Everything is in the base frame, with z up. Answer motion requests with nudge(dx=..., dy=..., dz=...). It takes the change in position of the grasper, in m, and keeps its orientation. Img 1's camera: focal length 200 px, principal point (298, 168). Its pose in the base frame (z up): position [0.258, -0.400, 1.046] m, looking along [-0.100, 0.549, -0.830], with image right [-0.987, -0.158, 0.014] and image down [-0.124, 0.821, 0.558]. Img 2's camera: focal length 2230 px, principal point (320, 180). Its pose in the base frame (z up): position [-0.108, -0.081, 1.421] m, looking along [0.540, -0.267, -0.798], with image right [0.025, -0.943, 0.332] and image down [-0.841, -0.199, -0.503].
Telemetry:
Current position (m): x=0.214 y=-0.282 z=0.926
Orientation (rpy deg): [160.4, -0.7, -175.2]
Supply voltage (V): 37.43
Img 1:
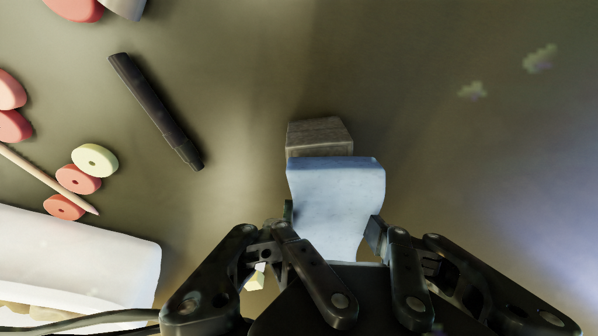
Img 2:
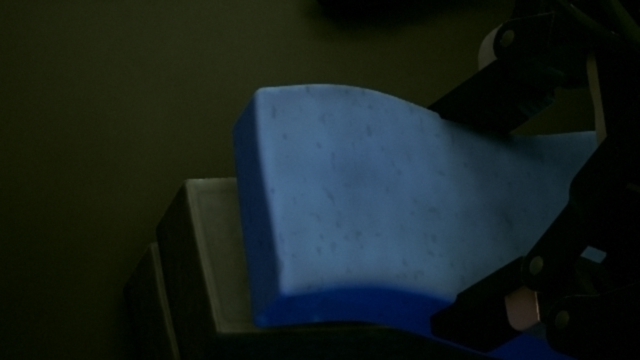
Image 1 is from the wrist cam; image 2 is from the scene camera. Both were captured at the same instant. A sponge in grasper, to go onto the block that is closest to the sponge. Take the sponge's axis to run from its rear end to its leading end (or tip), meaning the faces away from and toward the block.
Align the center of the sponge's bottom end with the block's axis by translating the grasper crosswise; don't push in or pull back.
nudge(dx=0.002, dy=0.001, dz=0.000)
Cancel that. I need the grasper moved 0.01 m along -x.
nudge(dx=-0.010, dy=0.000, dz=0.000)
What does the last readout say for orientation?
[160.4, -0.7, -175.2]
